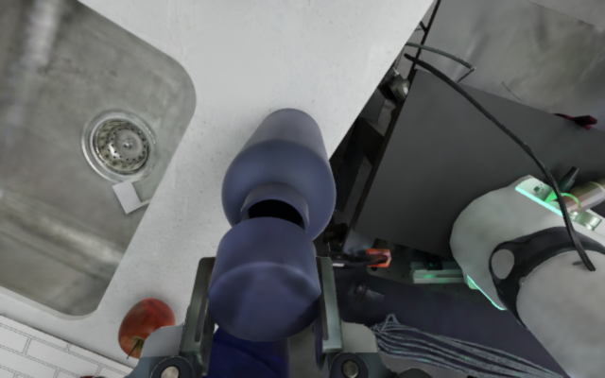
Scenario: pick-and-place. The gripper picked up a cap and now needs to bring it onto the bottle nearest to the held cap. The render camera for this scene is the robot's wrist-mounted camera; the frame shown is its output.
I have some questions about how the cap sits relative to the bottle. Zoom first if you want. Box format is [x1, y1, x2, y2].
[170, 150, 360, 340]
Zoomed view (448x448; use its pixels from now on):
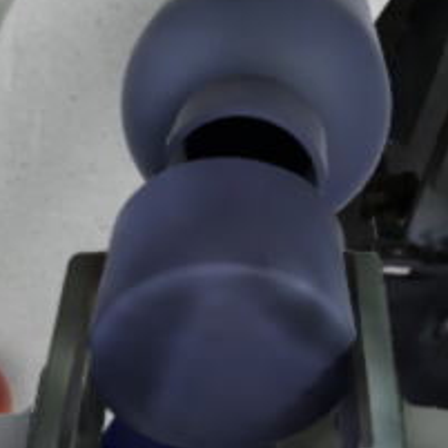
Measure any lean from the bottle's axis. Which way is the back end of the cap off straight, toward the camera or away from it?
Away from the camera, by 11°.
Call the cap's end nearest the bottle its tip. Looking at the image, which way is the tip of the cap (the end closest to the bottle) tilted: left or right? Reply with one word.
left
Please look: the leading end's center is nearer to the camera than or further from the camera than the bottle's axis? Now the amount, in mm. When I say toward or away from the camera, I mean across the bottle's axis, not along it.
0.2 mm further
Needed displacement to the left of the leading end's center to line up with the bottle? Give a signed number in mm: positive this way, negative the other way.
-0.3
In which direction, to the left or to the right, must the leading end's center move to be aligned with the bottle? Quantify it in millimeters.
0.3 mm right
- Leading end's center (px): (228, 248)
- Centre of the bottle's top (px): (241, 186)
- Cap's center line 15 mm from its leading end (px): (225, 309)
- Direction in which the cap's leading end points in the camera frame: [-0.06, -0.52, 0.85]
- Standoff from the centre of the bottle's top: 24.9 mm
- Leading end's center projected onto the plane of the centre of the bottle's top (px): (240, 187)
